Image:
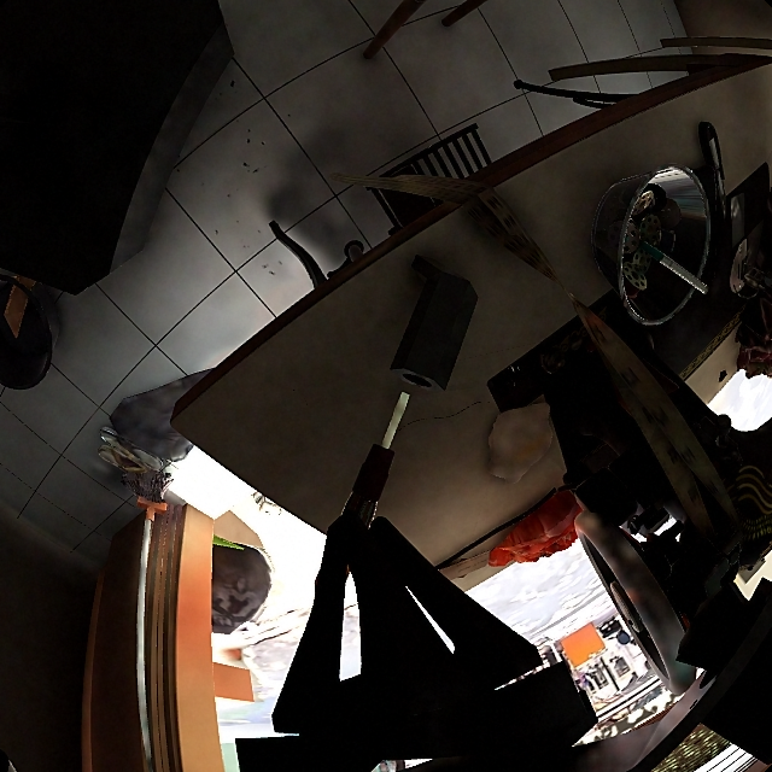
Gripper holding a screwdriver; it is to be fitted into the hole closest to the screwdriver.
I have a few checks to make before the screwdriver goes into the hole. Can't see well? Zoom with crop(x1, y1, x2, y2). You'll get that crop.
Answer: crop(320, 340, 470, 490)
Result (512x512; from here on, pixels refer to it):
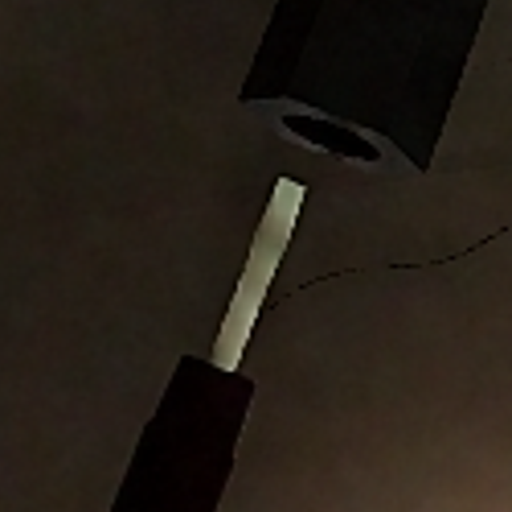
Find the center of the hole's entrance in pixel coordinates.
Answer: [330, 137]
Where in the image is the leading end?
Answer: [293, 182]
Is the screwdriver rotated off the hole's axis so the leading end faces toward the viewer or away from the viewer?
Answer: toward
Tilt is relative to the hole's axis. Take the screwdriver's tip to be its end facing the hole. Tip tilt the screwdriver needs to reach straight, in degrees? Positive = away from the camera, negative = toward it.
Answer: +4.1°
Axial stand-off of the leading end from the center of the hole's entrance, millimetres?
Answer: 7 mm
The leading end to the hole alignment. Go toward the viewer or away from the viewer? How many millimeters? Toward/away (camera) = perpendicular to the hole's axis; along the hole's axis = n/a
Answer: away, 2 mm
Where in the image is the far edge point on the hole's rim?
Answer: [326, 148]
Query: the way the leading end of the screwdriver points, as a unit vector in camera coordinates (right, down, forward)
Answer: [0.37, -0.92, 0.12]
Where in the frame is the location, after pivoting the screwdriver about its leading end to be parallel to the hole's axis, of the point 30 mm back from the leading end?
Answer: [192, 434]
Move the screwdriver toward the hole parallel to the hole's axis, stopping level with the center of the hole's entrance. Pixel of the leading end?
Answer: [315, 127]
